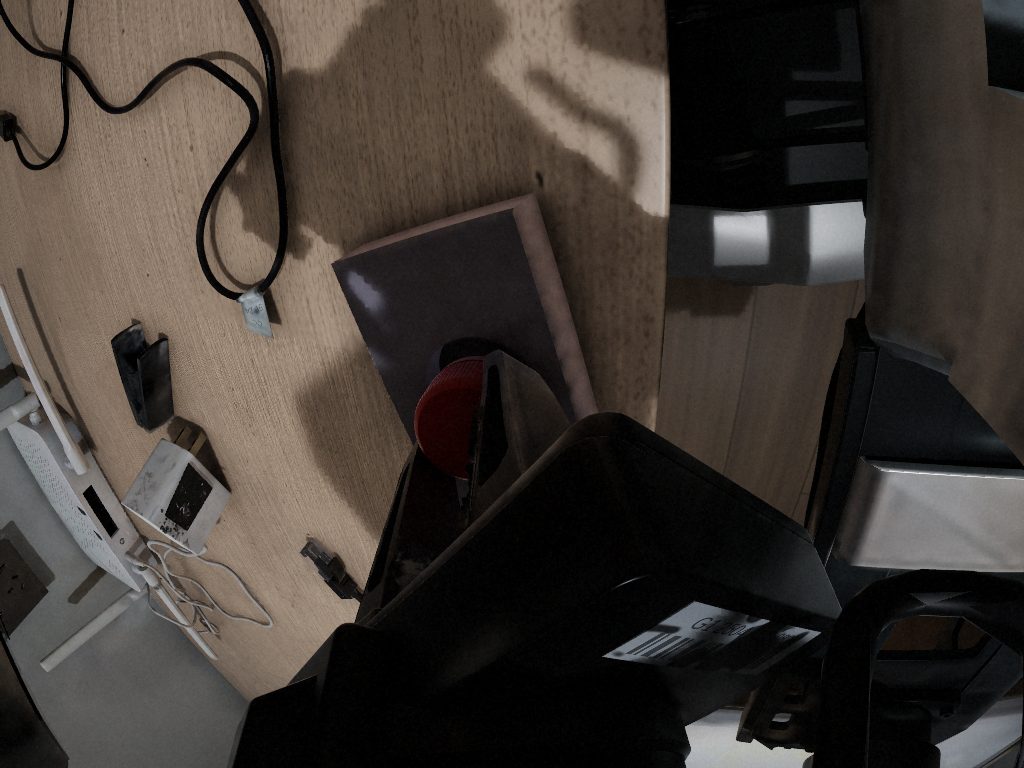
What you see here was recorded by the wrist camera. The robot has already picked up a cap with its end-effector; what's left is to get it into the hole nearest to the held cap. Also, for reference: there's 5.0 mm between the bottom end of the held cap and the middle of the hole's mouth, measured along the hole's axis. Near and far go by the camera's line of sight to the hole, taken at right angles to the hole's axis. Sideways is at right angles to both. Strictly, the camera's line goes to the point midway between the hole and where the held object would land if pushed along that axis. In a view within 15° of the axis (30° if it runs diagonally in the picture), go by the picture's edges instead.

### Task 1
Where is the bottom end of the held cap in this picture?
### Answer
(481,407)
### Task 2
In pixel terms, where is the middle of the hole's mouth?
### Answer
(482,393)
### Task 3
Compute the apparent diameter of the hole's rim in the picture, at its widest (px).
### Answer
126
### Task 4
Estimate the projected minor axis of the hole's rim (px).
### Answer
98
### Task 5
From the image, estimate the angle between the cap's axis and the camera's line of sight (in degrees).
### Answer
29
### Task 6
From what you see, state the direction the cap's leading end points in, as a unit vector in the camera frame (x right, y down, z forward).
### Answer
[0.18, -0.38, 0.91]
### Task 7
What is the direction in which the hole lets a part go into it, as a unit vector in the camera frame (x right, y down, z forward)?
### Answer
[0.29, -0.51, 0.81]
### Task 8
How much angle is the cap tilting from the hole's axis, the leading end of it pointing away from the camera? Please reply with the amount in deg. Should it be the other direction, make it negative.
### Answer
12
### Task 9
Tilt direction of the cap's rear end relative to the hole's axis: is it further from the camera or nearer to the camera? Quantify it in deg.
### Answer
12° nearer
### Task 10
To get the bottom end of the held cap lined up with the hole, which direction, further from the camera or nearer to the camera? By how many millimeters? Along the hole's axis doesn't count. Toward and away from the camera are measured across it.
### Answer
0.3 mm nearer
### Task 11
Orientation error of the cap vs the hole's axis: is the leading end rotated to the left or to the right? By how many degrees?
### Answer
1° left
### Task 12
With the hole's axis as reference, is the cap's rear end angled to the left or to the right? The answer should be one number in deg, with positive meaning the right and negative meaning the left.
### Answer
1
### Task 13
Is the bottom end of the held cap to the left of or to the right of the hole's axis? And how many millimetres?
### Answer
1.8 mm right
